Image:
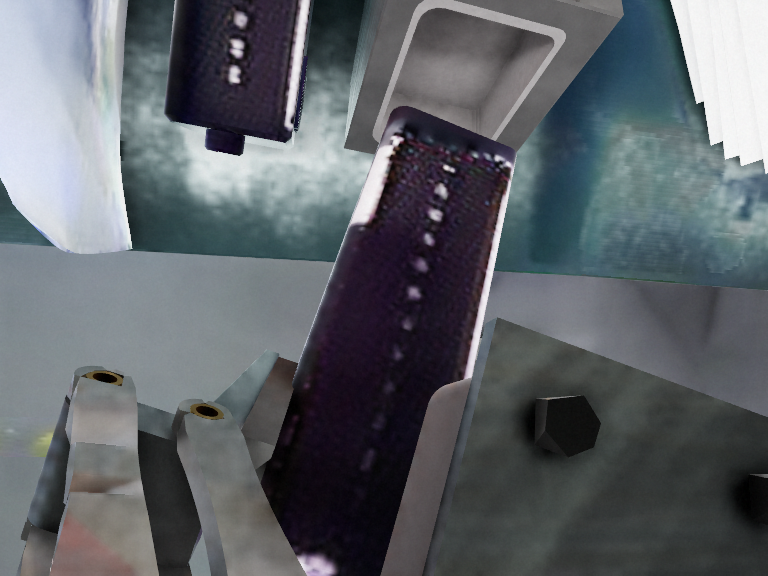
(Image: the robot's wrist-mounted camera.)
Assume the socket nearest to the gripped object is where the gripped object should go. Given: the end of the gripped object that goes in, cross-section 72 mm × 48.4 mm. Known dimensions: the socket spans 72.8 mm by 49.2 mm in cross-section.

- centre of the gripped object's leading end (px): (427, 179)
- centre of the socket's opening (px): (455, 94)
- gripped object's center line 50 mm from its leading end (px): (397, 281)
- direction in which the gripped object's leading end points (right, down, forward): [0.26, -0.85, 0.45]
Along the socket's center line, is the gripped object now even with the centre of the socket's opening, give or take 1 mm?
no
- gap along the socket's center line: 27.9 mm
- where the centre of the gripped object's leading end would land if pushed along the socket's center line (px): (429, 125)
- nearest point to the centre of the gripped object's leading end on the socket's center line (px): (454, 151)
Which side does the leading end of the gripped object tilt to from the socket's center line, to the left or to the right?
right
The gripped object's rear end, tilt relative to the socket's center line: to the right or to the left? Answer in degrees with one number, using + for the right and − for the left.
-11
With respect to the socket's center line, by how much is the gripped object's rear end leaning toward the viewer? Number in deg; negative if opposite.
+6
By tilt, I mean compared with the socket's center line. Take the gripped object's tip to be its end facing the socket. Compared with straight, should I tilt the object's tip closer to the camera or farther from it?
Closer to the camera.
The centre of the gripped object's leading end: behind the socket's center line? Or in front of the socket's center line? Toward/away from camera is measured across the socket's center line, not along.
behind
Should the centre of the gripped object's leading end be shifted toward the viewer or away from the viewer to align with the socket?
toward
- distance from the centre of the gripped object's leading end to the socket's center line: 21.2 mm
